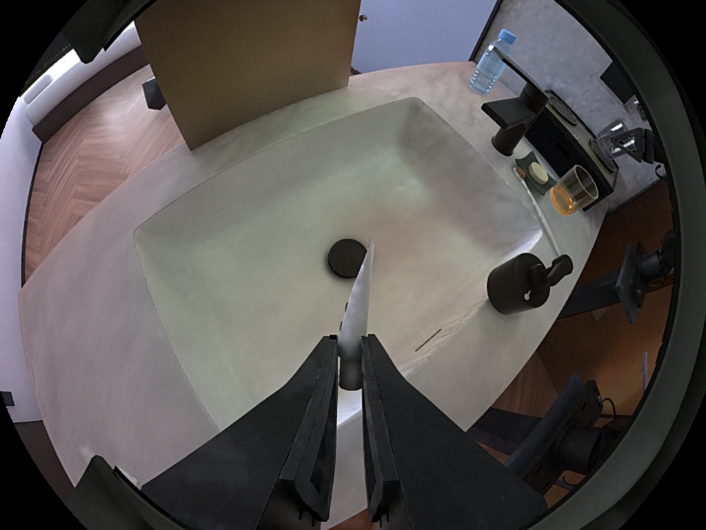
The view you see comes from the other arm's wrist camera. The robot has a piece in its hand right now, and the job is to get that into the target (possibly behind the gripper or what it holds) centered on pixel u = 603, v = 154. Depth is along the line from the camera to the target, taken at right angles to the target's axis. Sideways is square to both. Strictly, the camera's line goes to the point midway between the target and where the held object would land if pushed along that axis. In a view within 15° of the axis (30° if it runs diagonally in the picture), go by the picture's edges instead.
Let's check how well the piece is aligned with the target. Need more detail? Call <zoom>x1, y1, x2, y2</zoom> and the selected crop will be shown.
<zoom>540, 100, 640, 200</zoom>
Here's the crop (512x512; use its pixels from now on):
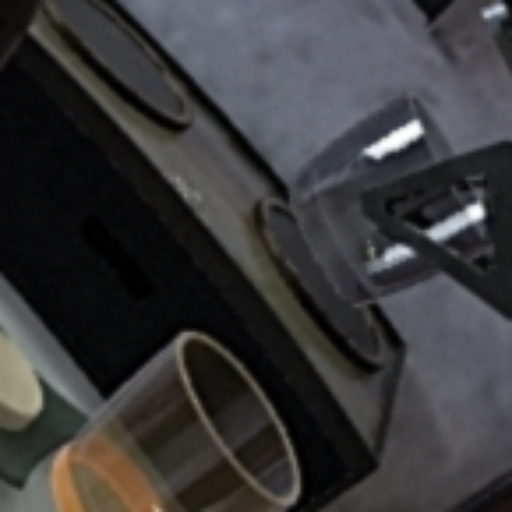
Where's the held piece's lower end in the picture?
(323, 242)
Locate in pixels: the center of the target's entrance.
(326, 278)
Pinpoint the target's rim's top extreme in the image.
(270, 203)
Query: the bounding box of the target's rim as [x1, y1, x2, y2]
[268, 203, 381, 357]
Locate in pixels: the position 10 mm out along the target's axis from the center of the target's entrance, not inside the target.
(340, 266)
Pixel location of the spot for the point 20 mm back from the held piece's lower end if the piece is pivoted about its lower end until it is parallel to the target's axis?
(352, 216)
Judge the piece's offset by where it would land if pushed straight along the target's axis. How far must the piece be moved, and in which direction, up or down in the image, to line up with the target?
12.7 mm down
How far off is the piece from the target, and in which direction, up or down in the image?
12.7 mm up
